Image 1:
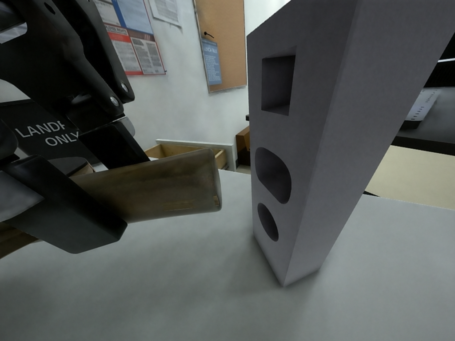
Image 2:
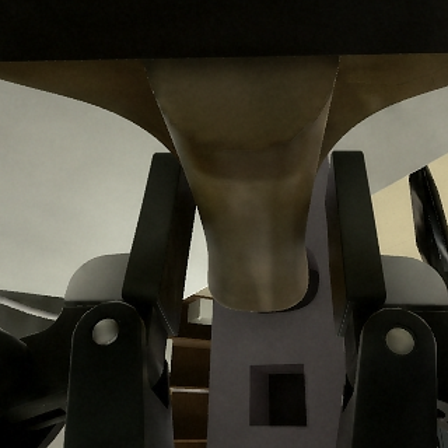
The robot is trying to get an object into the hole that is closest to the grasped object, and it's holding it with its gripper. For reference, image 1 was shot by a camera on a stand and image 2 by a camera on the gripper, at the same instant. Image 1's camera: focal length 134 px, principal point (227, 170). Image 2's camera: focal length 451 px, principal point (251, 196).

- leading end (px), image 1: (217, 176)
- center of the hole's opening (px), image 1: (269, 174)
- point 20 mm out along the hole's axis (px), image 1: (237, 183)
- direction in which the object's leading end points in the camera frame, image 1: [0.98, -0.19, -0.01]
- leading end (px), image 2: (258, 274)
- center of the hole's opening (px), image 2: (274, 276)
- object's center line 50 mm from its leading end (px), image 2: (253, 202)
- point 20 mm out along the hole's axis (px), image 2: (263, 260)
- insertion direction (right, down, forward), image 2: [0.25, 0.44, 0.86]
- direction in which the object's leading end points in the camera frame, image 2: [0.03, 0.50, 0.87]
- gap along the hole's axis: 29.9 mm
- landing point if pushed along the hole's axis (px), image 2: (275, 296)
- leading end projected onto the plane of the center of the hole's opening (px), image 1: (269, 161)
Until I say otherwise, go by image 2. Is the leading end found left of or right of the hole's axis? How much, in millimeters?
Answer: right, 0.3 mm
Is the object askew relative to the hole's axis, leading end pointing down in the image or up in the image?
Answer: down
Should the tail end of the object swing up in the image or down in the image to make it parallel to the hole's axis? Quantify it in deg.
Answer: down, 3 degrees
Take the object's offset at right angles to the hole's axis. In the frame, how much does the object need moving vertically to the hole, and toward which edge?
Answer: 8.1 mm, toward the top edge
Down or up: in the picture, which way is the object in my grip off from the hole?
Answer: down
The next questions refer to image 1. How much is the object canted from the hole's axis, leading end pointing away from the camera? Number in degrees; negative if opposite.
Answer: -12
